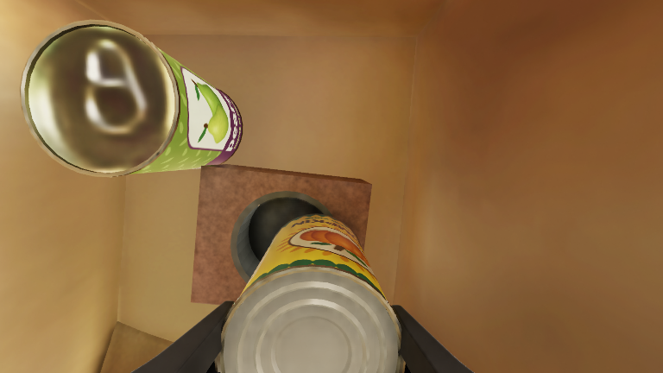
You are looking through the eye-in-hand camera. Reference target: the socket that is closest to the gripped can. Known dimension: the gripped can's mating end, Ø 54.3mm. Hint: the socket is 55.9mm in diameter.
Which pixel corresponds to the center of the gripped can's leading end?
(315, 260)
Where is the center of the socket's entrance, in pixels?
(286, 245)
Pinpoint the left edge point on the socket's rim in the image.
(237, 237)
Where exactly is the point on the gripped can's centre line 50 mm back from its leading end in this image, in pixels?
(314, 299)
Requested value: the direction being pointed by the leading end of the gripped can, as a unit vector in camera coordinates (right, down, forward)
[-0.04, -0.08, 1.00]
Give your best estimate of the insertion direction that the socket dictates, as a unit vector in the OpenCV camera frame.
[-0.04, -0.09, 1.00]
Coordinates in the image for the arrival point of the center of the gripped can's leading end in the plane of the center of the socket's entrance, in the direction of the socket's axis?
(315, 259)
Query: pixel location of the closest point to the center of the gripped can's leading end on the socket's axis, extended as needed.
(286, 246)
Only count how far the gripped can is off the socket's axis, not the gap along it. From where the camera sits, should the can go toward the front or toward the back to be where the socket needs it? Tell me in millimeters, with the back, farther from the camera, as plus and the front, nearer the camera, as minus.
-5.0 mm
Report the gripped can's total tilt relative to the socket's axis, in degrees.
0.5°
